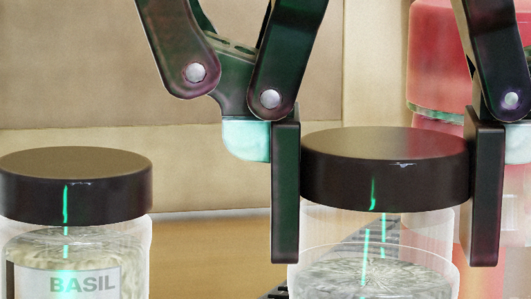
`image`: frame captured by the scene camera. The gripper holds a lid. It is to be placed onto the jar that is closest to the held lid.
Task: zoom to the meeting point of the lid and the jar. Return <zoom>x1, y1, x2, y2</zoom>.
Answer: <zoom>230, 9, 520, 299</zoom>
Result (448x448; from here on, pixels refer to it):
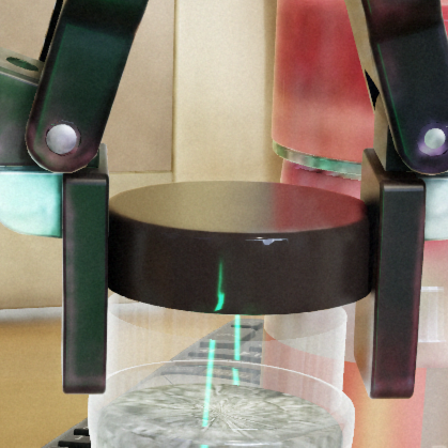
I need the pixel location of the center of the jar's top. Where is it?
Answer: (221, 393)
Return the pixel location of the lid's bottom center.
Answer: (236, 281)
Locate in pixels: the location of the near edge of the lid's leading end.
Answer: (235, 315)
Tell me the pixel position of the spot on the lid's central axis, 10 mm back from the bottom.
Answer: (238, 222)
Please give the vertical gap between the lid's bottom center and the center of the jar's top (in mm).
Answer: 18.9
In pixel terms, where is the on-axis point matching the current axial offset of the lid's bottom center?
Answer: (227, 283)
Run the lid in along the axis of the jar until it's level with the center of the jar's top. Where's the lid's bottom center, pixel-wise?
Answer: (231, 391)
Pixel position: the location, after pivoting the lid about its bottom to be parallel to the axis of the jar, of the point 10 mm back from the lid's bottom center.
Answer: (239, 222)
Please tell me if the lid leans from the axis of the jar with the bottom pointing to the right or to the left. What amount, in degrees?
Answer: 1 degree right
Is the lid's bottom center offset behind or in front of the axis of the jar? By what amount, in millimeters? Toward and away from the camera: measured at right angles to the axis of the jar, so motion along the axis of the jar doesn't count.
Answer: 1.4 mm behind
